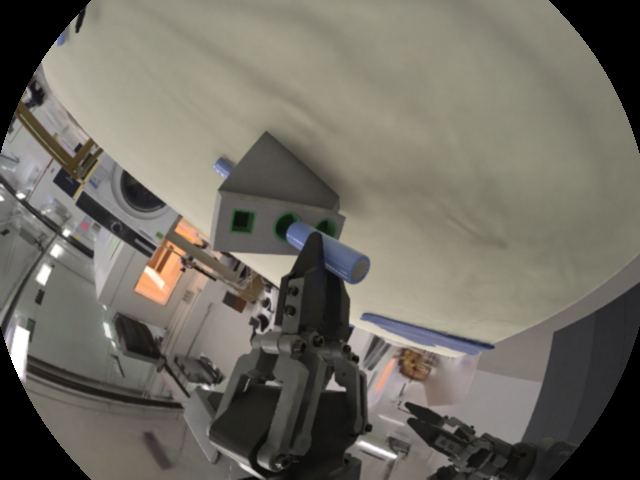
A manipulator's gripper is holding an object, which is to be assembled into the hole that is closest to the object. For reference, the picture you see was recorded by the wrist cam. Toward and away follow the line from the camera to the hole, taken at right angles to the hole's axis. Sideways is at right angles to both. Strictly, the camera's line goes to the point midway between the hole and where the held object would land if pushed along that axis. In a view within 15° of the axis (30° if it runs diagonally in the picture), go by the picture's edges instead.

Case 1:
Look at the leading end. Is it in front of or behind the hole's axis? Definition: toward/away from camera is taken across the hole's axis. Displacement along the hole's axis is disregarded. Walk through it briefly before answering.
Leading end at (296, 232), hole at (288, 227)
Gap along the axis ≈ 6.8 mm
Pushed straight in, it lands at (292, 229)
Its miss has a component of 4.9 px away from the viewer
Scale that way ≈ 1.12 px/mm
Offset = 4.9 / 1.12 = 4.4 mm
So: Behind

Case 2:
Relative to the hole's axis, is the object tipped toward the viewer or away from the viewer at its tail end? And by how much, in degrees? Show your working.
Leading end at (296, 232)
50 mm back along its center line: (341, 259)
If it were straight, that would be at (334, 263)
The difference has a component of 3.4 px away from the viewer
At about 1.19 px/mm, that's 3.4 / 1.19 = 2.9 mm
Its tail end leans asin(2.9 / 50) = 3° that way, so its leading end points toward the viewer
So: Away, 3 deg

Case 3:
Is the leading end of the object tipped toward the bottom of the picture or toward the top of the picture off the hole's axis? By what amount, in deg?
Down, 5 deg

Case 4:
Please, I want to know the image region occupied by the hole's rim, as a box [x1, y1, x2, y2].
[275, 214, 299, 239]

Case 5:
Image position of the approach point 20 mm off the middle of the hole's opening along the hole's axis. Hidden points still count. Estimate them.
(299, 236)

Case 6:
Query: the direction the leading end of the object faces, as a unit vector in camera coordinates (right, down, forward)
[-0.60, -0.34, 0.72]
